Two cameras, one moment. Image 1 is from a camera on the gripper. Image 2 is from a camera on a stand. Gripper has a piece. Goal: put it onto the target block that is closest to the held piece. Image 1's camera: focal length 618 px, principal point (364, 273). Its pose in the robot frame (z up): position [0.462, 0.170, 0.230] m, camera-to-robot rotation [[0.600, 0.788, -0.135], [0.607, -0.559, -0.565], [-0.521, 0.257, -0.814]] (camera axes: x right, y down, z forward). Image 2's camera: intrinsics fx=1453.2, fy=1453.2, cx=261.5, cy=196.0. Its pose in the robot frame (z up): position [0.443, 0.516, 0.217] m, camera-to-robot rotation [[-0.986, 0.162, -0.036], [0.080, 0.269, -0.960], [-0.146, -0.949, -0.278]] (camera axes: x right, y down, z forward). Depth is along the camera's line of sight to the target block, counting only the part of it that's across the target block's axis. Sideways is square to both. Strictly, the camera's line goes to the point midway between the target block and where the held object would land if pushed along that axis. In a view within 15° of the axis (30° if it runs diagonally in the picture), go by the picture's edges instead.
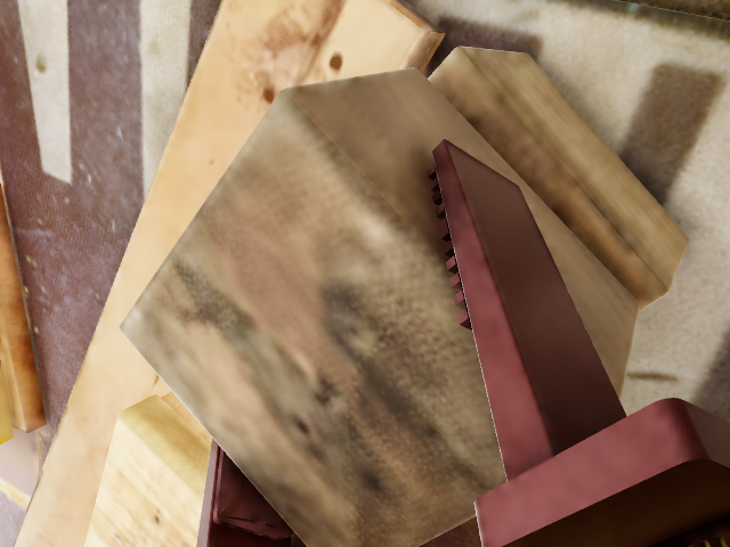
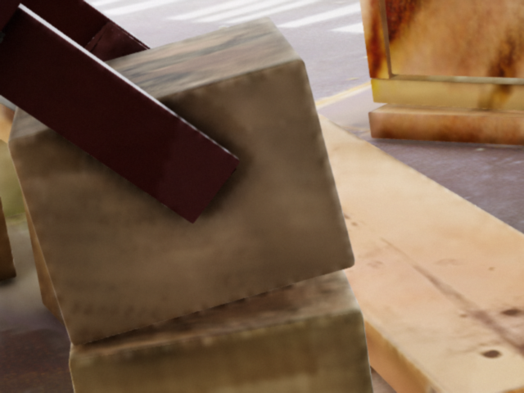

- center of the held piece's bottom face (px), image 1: (426, 274)
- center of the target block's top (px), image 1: (449, 257)
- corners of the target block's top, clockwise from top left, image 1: (456, 42), (670, 293), (442, 434), (289, 231)
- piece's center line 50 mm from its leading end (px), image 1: (347, 347)
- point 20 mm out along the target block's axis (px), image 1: (418, 274)
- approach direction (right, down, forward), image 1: [0.52, -0.26, 0.81]
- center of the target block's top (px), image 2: (208, 286)
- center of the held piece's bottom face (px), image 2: (205, 264)
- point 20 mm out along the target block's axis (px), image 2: (198, 226)
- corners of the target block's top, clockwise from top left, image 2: (77, 267), (325, 225), (363, 310), (67, 360)
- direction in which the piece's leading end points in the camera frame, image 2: [0.25, 0.92, 0.29]
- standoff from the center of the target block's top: 5.4 mm
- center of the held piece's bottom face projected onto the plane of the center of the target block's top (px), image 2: (207, 280)
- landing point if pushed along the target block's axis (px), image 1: (434, 269)

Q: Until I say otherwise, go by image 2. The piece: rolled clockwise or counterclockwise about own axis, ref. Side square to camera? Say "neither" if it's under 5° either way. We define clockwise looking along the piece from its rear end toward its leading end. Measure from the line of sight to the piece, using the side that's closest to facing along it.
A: neither

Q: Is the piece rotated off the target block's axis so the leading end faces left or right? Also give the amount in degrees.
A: right, 6°

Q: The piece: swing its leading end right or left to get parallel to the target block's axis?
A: left

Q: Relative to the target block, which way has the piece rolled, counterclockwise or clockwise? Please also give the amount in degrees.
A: counterclockwise, 1°

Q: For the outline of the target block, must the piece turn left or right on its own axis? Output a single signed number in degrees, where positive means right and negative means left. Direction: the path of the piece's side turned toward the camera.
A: -1

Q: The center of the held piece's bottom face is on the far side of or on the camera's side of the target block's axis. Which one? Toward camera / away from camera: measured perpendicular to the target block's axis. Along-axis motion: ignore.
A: far side

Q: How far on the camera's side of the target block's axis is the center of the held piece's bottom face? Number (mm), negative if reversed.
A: -6.5

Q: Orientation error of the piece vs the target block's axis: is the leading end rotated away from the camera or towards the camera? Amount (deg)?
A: 0°
